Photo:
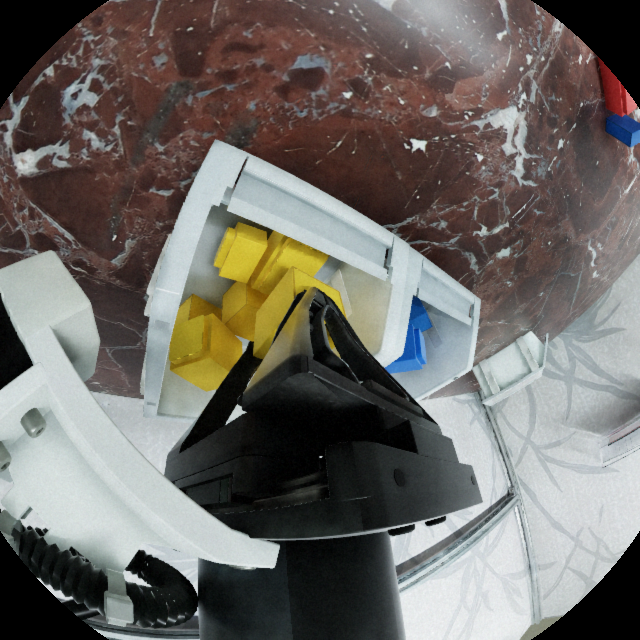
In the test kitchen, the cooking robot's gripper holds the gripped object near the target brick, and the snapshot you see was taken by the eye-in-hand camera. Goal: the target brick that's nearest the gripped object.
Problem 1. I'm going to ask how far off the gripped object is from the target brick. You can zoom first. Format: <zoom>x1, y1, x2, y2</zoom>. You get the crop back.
<zoom>190, 190, 350, 350</zoom>
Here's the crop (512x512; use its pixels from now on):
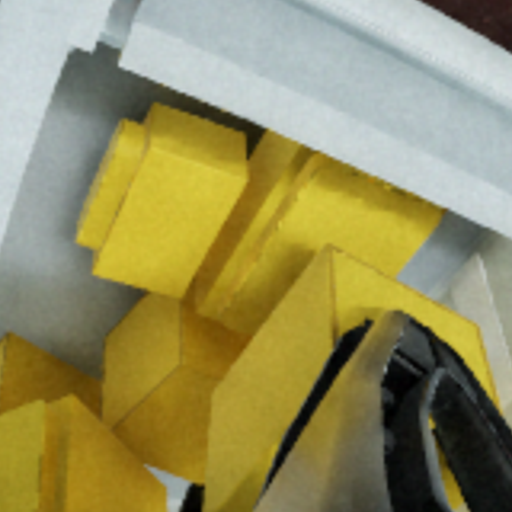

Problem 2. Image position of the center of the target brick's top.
[326, 270]

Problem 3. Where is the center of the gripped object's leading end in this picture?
[342, 359]

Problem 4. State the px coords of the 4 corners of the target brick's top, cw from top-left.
[320, 159], [450, 212], [332, 359], [213, 326]

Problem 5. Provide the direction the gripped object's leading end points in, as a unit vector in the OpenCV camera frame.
[-0.11, -0.70, 0.71]

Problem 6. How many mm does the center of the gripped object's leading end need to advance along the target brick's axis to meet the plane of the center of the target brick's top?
17.1 mm

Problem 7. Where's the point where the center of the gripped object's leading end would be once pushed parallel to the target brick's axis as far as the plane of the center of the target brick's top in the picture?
[330, 292]

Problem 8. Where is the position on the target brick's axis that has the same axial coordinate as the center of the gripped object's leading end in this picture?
[338, 337]

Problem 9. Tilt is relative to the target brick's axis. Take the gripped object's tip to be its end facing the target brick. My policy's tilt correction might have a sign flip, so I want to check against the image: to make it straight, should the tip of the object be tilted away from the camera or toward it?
The tip should be tilted toward the camera.

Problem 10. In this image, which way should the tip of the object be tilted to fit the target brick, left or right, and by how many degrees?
Left, 4 degrees

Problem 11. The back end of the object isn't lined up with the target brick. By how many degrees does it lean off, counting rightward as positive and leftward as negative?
-4°

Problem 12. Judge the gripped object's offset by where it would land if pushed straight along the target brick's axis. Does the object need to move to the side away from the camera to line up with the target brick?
No

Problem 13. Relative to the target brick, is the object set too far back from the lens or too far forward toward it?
Too far back from the lens, 5.7 mm.

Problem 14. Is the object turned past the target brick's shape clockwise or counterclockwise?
clockwise
